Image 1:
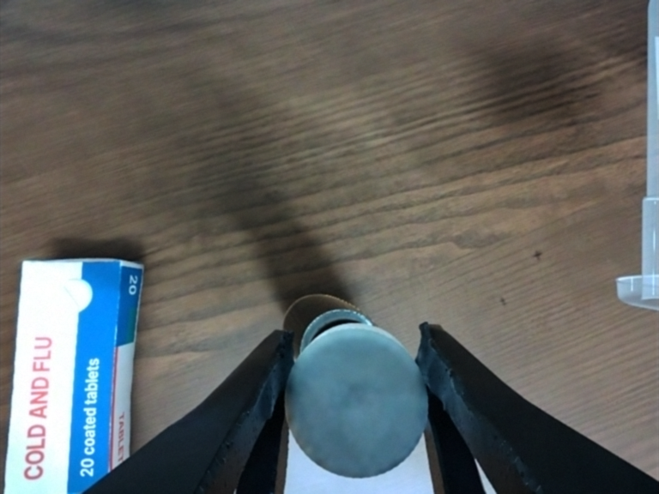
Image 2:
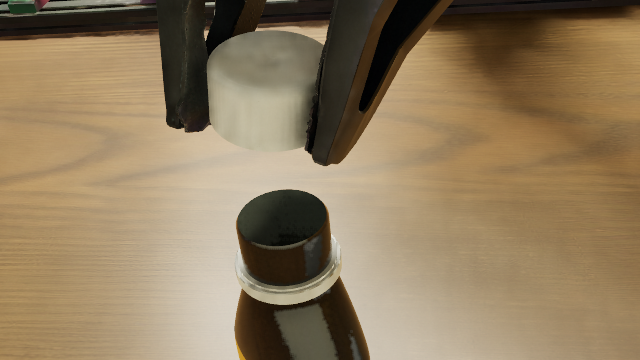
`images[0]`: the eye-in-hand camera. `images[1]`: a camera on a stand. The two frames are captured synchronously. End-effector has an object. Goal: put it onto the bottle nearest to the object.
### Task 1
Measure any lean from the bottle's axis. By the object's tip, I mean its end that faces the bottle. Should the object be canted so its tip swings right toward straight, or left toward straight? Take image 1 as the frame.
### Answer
Left

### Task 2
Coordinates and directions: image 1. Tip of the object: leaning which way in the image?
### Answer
Right

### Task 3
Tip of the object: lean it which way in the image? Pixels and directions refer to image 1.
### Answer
Left

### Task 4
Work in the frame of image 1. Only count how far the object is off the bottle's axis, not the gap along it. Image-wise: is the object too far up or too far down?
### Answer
Too far down
